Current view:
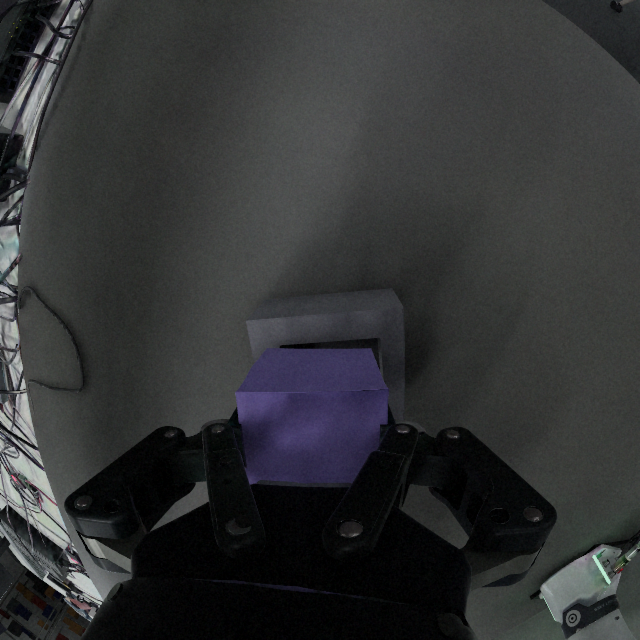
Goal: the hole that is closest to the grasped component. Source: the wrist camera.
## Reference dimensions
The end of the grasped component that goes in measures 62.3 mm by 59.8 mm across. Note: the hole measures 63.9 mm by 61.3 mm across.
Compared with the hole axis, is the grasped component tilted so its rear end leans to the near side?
yes
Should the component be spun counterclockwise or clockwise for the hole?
Counterclockwise
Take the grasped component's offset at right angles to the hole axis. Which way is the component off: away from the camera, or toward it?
toward
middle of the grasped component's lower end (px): [319, 395]
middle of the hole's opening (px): [334, 384]
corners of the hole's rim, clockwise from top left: [278, 345], [383, 337], [385, 420], [293, 425]
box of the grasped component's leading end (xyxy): [266, 347, 373, 438]
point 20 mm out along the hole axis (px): [333, 401]
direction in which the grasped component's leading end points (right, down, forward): [0.05, -0.17, 0.98]
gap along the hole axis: 18.0 mm
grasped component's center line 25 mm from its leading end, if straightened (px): [316, 421]
